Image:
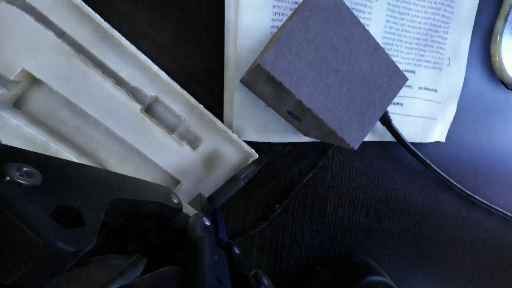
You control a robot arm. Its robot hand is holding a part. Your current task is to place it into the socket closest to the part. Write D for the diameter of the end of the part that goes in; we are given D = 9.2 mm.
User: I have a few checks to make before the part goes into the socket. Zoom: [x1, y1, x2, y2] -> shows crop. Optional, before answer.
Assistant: [210, 100, 350, 240]
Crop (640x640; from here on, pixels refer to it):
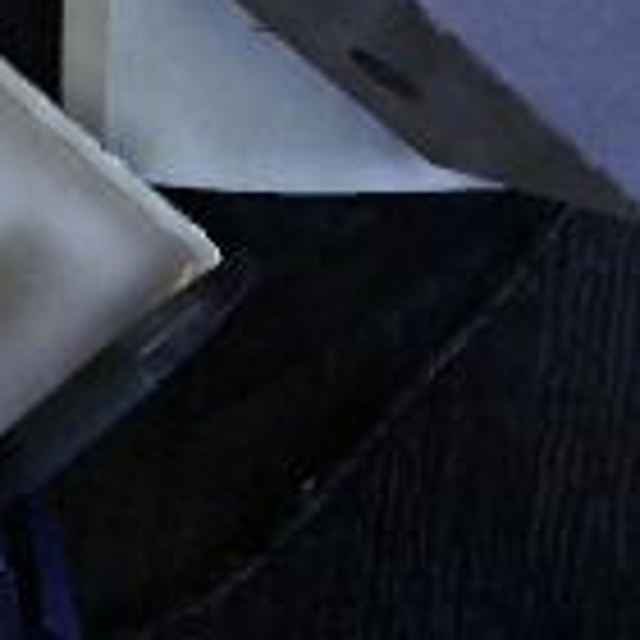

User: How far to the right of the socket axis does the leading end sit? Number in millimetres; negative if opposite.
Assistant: 0.3

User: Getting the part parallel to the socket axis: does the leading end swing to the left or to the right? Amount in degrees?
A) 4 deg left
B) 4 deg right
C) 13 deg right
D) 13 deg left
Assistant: D

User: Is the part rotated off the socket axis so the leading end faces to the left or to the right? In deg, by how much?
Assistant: Right, 13 deg

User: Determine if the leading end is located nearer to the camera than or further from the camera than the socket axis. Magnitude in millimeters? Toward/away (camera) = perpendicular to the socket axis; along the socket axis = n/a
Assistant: Unclear from this view: somewhere between 0.0 mm and 12.0 mm further. I'd look again from closer, or from another side.
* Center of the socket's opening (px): (387,77)
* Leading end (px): (253,260)
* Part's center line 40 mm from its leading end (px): (39,442)
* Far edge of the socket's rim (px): (381,84)
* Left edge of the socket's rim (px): (350,50)
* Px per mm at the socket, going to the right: 7.1
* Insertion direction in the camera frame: [0.60, -0.80, 0.00]
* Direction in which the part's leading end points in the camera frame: [0.76, -0.65, 0.00]
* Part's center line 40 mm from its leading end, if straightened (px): (85,486)
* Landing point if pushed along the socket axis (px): (387,80)
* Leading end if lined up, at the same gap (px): (251,259)
